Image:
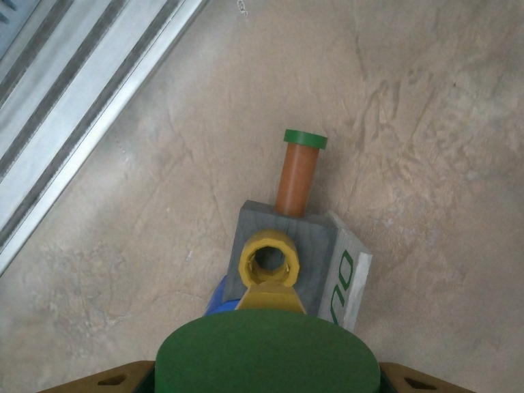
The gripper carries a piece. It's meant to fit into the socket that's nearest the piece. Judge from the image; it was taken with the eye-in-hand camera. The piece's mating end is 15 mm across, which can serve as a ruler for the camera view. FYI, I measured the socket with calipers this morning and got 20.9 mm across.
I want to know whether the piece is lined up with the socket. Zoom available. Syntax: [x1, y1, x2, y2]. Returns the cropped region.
[180, 200, 370, 390]
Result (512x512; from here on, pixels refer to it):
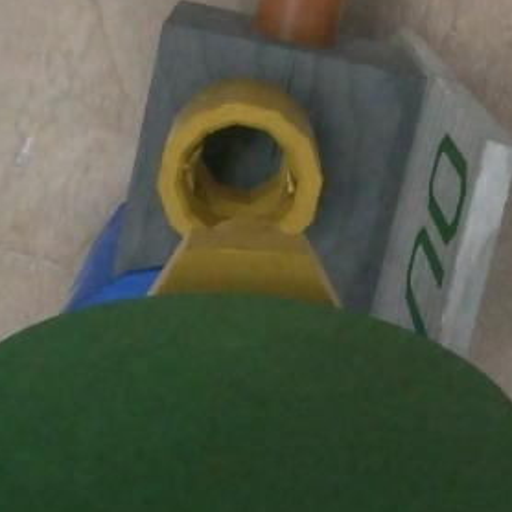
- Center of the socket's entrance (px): (239, 183)
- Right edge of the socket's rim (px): (300, 188)
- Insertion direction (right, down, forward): [0.05, -0.12, 0.99]
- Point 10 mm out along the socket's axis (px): (237, 201)
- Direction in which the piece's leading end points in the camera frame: [0.05, -0.08, 1.00]
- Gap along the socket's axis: 35.4 mm
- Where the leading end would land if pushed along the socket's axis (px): (251, 184)
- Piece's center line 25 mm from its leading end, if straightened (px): (242, 346)
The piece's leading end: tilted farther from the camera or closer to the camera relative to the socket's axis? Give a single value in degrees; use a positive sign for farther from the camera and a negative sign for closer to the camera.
2
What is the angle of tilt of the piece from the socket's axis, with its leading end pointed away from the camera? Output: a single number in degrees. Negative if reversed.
2
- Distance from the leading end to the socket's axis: 2.3 mm
